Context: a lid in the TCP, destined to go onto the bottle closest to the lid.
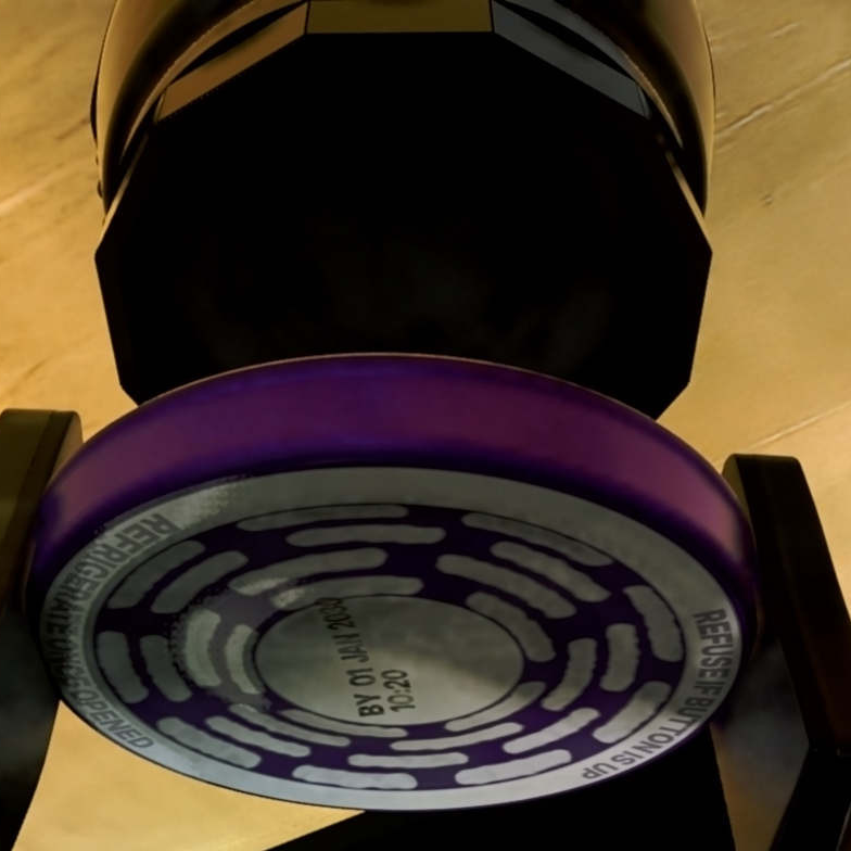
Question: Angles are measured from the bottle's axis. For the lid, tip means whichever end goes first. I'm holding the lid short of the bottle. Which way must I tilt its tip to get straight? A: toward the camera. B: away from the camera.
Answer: B
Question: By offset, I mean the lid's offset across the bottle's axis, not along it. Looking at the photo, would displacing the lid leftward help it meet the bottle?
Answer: No
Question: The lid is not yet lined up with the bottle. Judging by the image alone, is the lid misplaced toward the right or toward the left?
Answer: Toward the left
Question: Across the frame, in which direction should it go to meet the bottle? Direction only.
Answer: right
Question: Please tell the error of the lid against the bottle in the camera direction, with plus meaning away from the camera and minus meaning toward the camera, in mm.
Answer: +15.8 mm
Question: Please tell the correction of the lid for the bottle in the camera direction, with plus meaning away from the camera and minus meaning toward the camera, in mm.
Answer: -15.8 mm
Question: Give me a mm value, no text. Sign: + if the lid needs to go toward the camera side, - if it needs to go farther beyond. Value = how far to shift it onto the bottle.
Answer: 15.8
